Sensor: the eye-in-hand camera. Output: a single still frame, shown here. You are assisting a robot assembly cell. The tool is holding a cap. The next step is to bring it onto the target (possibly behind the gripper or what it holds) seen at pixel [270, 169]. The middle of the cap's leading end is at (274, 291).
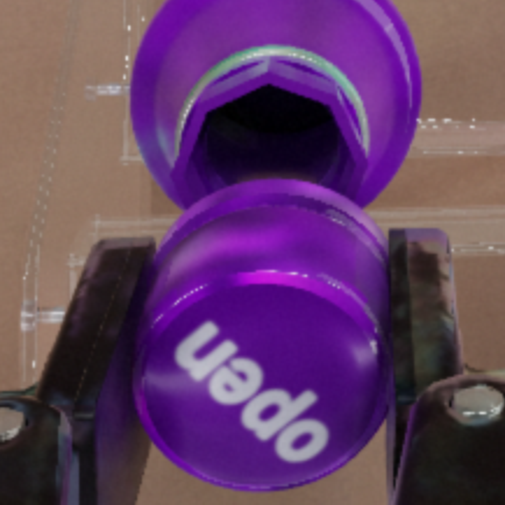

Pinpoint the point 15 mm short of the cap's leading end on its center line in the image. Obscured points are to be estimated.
(264, 372)
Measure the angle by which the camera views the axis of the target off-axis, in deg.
11.7°
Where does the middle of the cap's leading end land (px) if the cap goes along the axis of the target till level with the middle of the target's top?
(275, 269)
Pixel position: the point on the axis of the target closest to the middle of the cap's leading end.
(269, 186)
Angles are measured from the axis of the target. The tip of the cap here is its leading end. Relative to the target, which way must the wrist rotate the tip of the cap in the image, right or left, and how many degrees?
Left, 3.1 degrees
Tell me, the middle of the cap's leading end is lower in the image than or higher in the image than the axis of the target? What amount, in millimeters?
lower, 12.2 mm
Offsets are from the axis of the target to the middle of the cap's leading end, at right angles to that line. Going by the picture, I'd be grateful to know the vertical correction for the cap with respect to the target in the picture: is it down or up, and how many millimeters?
Up, 12.2 mm
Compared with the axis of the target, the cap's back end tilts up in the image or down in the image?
down
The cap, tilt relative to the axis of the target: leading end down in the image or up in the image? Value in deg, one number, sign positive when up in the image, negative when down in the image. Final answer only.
+16.6
